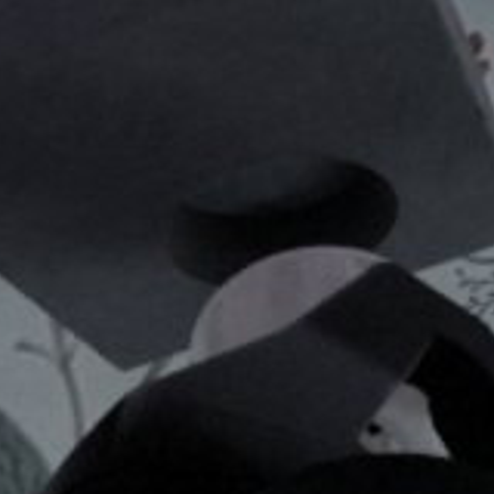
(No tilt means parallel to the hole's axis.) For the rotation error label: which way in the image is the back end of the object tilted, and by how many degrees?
Left, 2°
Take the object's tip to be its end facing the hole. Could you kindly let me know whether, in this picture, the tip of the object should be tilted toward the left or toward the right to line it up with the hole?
The tip should be tilted toward the left.
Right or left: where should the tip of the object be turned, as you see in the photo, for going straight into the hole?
left
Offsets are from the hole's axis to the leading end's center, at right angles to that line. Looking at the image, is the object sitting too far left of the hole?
No
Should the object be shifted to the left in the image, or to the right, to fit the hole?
It should be shifted to the left.
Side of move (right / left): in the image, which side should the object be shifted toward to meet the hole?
Left
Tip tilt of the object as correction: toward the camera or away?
As correction, the tip should be tilted 25° toward the camera.
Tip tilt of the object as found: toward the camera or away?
As found, the tip is tilted 25° away from the camera.
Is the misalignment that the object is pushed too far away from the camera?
No
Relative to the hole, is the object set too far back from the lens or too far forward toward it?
Too far forward toward the lens, 4 mm.
